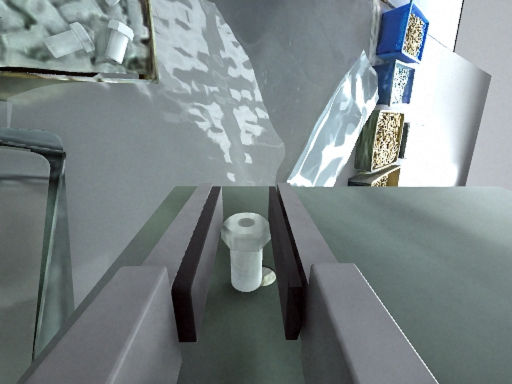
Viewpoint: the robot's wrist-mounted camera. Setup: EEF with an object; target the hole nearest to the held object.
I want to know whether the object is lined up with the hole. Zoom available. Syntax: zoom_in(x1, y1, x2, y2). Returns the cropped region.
zoom_in(180, 200, 310, 330)
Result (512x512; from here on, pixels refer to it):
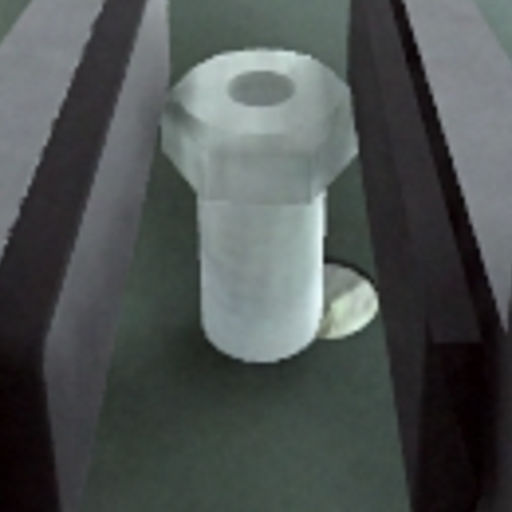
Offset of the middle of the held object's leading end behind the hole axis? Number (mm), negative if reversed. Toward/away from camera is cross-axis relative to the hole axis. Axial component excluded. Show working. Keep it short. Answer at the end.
Leading end at (261, 321), hole at (321, 296)
Gap along the axis ≈ 1.9 mm
Pushed straight in, it lands at (262, 336)
Its miss has a component of 40.5 px toward the viewer
Scale that way ≈ 7.6 px/mm
Offset = 40.5 / 7.6 = 5.3 mm
=> -5.3
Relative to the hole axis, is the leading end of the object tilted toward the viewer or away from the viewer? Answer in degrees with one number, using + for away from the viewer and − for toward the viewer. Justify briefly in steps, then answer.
If it were straight, the object would be seen about 46° from end-on
It's seen about 46° from end-on
Its rear end leans 46 - 46 = 0°
=> 0
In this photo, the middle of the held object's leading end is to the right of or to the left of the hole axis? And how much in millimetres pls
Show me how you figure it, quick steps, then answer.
Leading end at (261, 321), hole at (321, 296)
Gap along the axis ≈ 1.9 mm
Pushed straight in, it lands at (262, 336)
Its miss has a component of 59.6 px to the left
Scale that way ≈ 10.38 px/mm
Offset = 59.6 / 10.38 = 5.7 mm
=> 5.7 mm left
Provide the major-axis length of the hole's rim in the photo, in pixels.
115
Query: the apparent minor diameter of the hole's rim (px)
82
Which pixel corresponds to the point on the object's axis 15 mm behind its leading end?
(261, 188)
